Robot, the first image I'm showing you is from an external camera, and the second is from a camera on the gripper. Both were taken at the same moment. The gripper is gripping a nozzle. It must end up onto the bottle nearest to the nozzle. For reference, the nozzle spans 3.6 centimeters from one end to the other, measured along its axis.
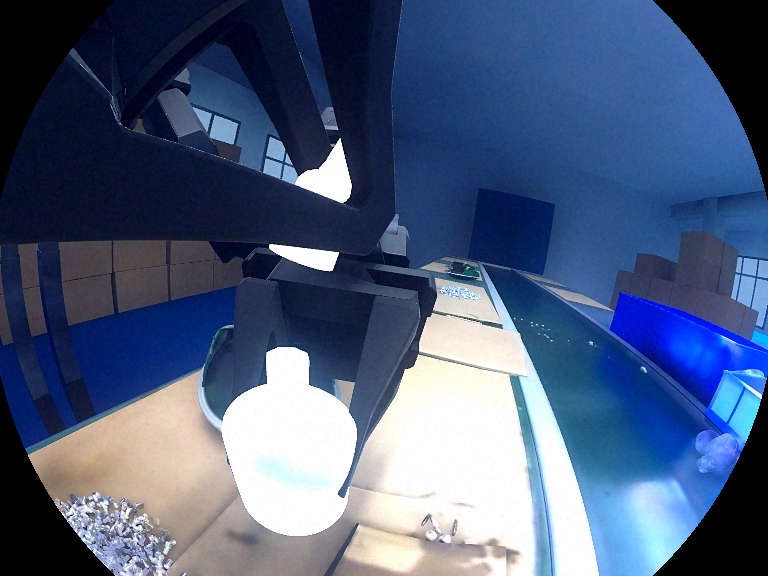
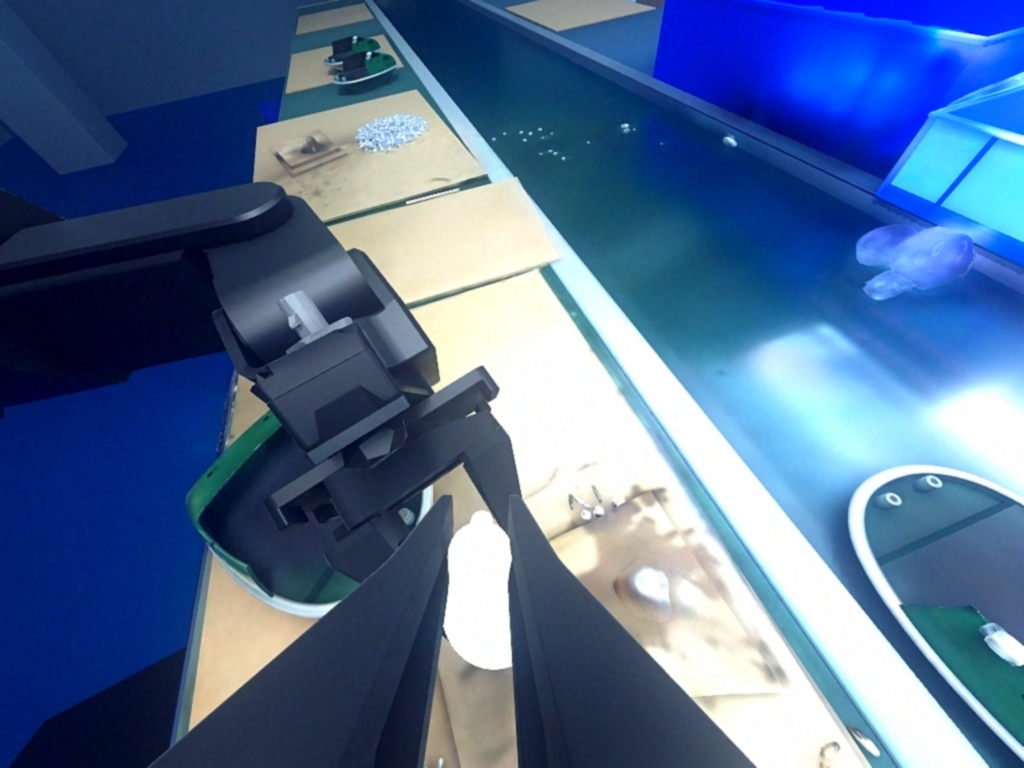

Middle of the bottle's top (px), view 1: [287, 356]
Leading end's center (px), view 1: [300, 258]
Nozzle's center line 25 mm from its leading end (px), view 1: [339, 164]
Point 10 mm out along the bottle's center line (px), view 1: [288, 324]
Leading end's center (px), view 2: [479, 577]
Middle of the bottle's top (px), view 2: [484, 591]
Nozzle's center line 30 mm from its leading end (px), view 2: [478, 529]
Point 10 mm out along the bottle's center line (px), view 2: [479, 587]
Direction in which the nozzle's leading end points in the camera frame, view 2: [-0.05, 0.74, 0.68]
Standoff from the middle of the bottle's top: 28.7 mm
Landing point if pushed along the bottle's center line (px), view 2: [493, 590]
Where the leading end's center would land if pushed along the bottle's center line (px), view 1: [294, 361]
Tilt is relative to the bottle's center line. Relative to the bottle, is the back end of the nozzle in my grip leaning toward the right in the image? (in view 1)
Yes
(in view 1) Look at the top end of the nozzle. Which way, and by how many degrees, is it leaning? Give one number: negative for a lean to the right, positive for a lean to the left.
-15°
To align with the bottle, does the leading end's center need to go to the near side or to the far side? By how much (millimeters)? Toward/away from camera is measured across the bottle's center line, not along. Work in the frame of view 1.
Far side, 2.5 mm
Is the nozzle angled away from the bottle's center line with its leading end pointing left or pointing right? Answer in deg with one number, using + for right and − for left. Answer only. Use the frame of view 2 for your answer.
-9
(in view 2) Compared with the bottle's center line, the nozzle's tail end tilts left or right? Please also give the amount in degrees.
Right, 9 degrees
